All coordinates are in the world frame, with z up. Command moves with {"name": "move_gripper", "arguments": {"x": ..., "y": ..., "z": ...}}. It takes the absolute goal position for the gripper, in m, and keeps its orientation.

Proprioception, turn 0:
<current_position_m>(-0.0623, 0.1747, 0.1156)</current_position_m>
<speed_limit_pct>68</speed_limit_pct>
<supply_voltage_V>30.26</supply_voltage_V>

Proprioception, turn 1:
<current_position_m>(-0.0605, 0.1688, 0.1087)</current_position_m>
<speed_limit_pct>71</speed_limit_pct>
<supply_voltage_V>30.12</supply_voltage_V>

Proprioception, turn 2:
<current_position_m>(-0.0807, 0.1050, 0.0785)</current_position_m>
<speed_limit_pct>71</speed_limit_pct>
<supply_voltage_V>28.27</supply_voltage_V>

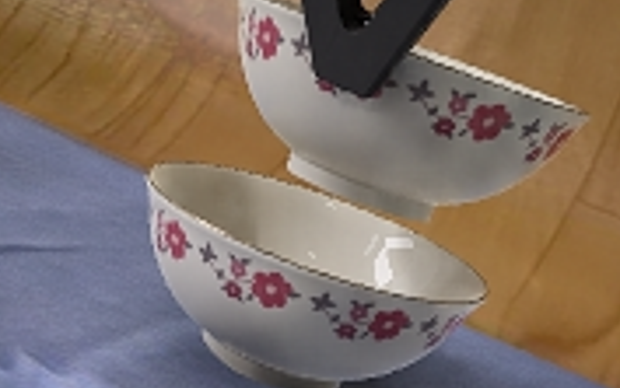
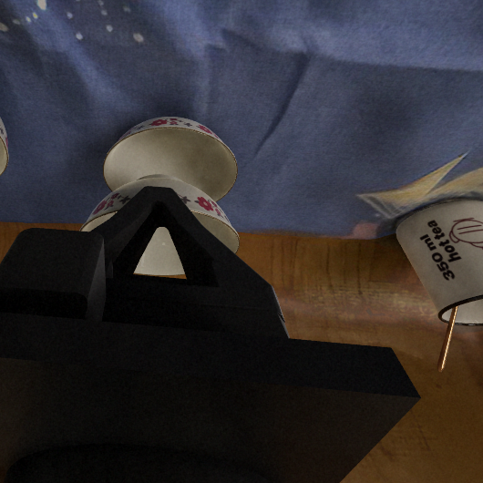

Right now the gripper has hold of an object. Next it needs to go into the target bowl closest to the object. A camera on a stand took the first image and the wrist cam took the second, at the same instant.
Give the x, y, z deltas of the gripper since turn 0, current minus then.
(-0.0184, -0.0697, -0.0371)
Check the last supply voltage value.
28.27 V
